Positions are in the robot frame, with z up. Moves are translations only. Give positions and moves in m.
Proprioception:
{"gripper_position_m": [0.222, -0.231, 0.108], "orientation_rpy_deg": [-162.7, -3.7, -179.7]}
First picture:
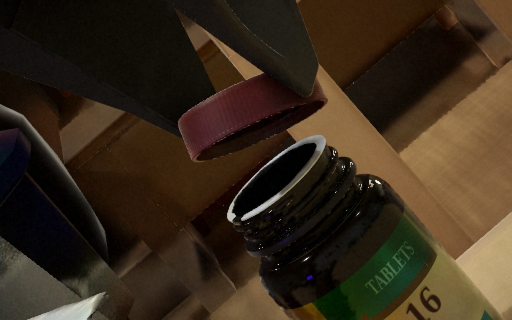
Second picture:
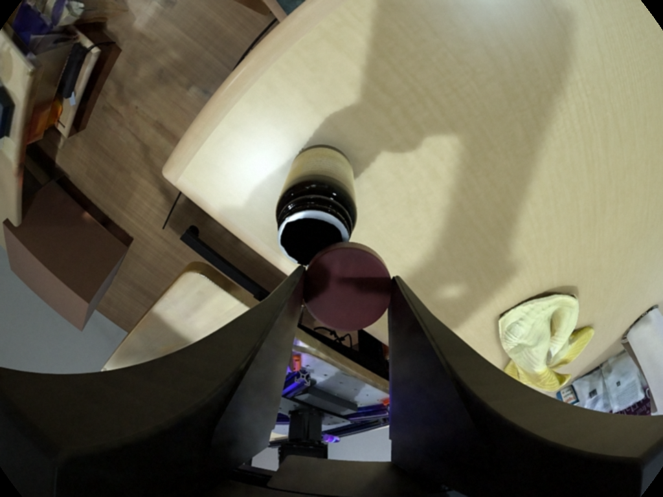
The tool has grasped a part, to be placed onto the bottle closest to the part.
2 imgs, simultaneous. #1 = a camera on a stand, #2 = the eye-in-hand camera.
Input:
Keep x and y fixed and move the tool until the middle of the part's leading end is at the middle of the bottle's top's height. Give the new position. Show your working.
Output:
Now at [0.222, -0.231, 0.108]
Move by [0.000, 0.000, -0.018]
x: 0.222 + 0.000 = 0.222
y: -0.231 + 0.000 = -0.231
z: 0.108 - 0.018 = 0.090
Answer: [0.222, -0.231, 0.090]
